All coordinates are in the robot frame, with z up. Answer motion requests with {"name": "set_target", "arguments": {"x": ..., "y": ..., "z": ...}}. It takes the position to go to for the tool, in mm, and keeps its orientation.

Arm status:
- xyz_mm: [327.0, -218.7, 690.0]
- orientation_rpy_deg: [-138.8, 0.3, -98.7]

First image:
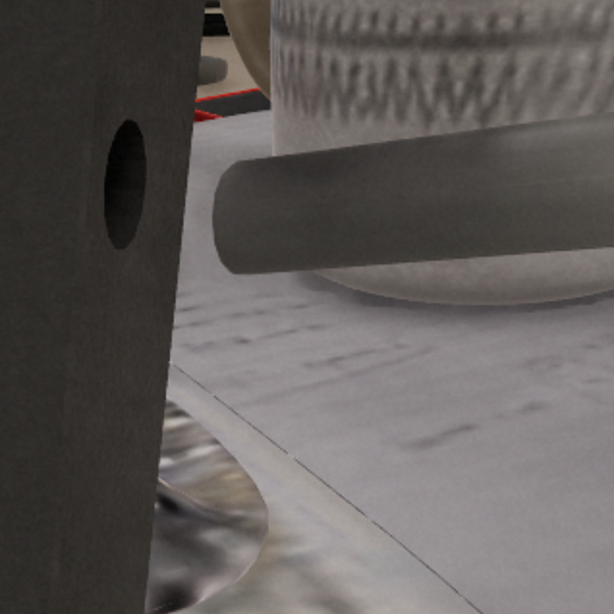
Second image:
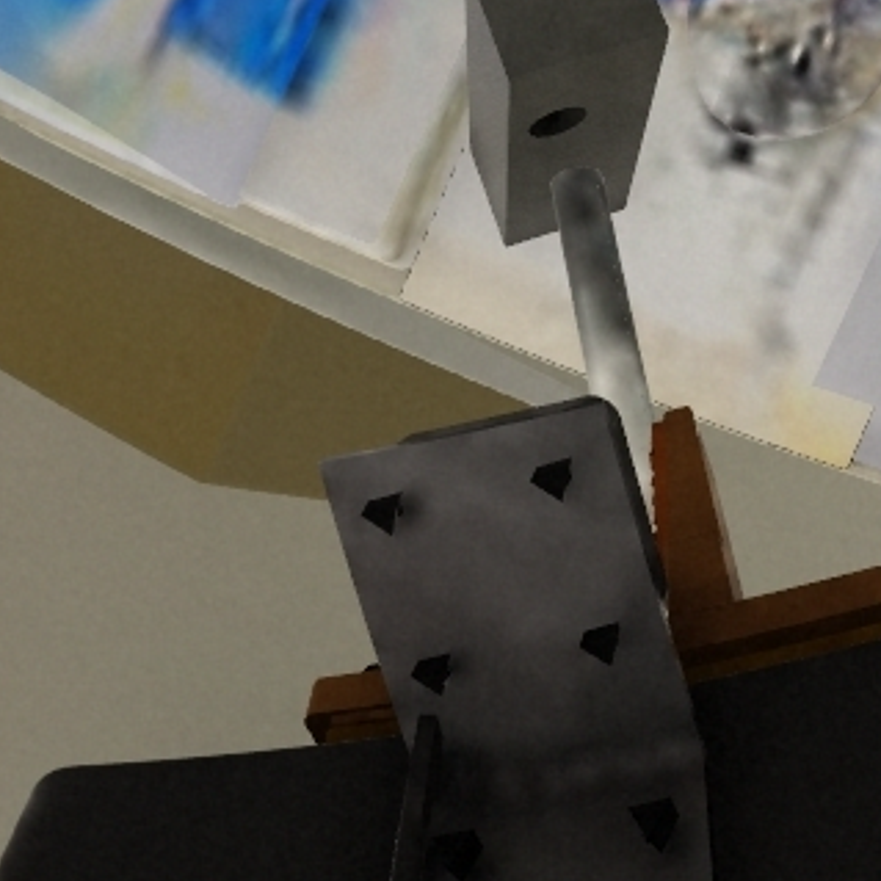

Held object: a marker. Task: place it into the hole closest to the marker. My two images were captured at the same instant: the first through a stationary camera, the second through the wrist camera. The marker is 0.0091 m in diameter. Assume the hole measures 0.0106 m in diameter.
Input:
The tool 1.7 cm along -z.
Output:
{"name": "set_target", "arguments": {"x": 327.0, "y": -218.7, "z": 673.0}}
